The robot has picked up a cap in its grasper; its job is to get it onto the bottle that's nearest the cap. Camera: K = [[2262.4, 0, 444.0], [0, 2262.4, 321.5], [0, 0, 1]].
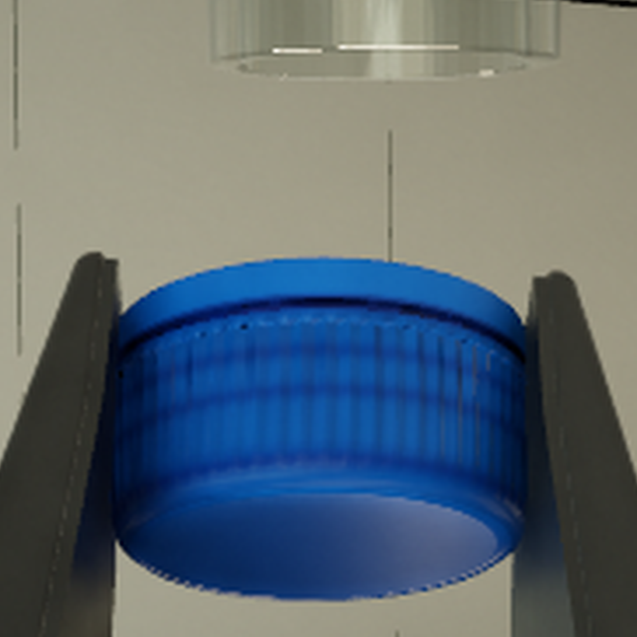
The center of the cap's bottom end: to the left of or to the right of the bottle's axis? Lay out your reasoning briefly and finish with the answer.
Leading end at (320, 342), bottle at (384, 66)
Gap along the axis ≈ 20.8 mm
Pushed straight on, it lands at (316, 71)
Its miss has a component of 68.1 px to the left
Scale that way ≈ 13.14 px/mm
Offset = 68.1 / 13.14 = 5.2 mm
=> left

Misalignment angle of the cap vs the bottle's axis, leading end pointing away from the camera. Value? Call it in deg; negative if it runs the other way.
24

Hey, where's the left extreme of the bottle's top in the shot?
(206, 68)

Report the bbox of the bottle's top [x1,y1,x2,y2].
[207, 48, 559, 82]

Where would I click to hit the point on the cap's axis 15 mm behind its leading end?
(321, 528)

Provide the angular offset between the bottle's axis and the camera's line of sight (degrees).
85 degrees

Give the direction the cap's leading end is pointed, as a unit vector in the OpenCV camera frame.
[-0.03, -0.92, 0.39]

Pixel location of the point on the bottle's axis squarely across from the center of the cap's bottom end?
(388, 342)

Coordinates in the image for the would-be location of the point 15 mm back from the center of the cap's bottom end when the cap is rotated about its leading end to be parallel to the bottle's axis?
(323, 536)
